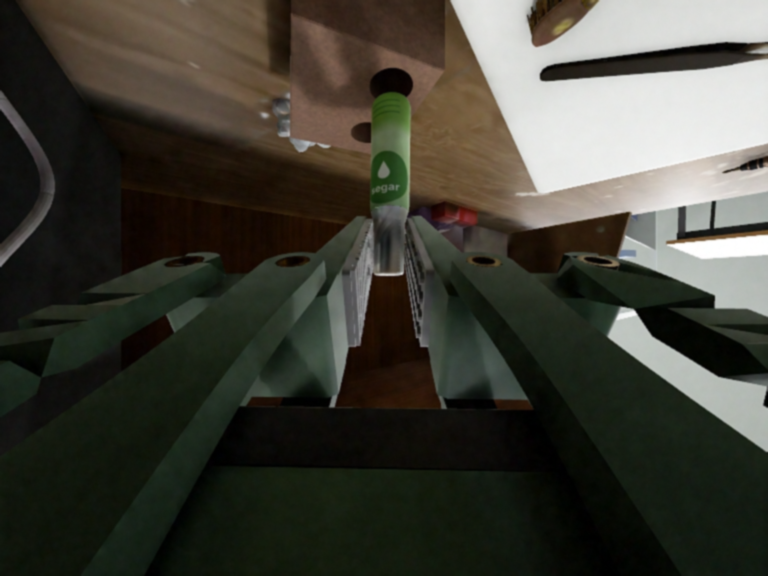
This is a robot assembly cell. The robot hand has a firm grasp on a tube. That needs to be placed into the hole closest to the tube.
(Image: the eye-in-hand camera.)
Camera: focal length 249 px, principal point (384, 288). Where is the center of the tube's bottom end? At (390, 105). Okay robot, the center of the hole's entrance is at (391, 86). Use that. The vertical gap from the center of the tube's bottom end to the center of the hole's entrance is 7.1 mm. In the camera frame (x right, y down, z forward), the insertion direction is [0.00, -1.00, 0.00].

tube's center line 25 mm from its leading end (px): (391, 155)
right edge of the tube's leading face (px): (410, 105)
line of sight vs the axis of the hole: 51°
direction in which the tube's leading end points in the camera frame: [0.00, -1.00, 0.02]
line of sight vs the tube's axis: 53°
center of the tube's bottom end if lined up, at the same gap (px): (390, 101)
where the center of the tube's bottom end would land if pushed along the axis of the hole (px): (390, 91)

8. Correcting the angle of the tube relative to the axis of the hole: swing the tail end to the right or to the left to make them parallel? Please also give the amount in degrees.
0°

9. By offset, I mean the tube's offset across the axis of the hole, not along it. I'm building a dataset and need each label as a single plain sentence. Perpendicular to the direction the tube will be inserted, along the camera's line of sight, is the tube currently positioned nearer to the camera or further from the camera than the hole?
It is positioned further from the camera.

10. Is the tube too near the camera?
No
